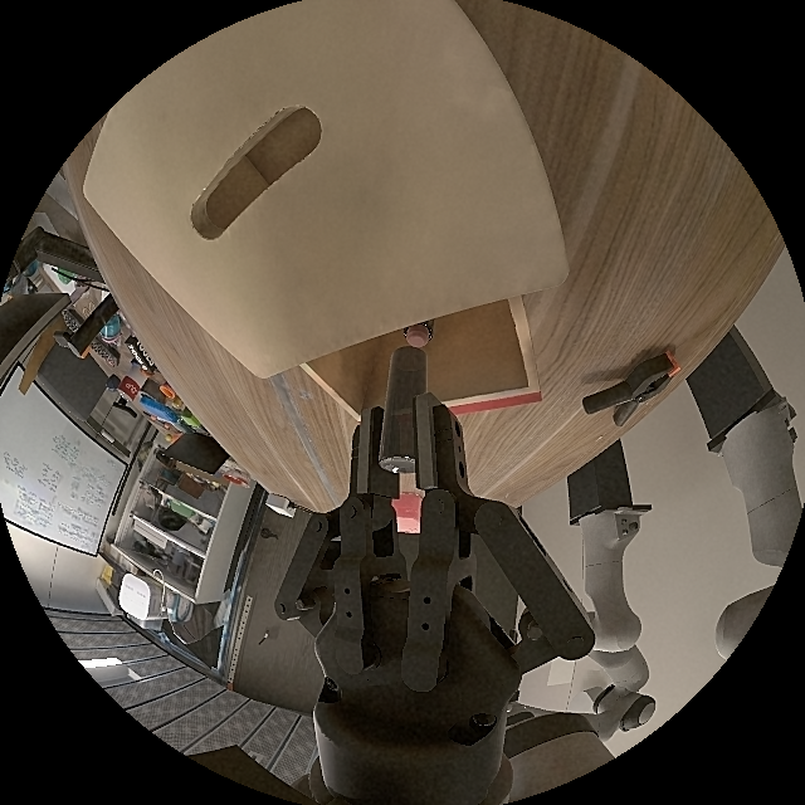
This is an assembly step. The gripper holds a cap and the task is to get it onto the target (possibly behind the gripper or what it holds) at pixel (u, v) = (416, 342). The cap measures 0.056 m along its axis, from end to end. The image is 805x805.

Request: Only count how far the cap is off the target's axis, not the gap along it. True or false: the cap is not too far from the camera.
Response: False
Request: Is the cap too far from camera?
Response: Yes
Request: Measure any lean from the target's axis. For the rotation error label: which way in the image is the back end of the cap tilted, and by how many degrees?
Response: Right, 4.7°
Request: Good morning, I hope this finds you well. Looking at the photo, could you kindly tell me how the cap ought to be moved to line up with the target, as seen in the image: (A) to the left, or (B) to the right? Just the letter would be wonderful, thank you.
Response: B
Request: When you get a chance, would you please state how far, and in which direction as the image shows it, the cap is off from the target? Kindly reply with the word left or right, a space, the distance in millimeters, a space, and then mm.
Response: left 2.0 mm
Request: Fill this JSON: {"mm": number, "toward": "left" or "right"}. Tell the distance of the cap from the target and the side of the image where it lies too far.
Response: {"mm": 2.0, "toward": "left"}
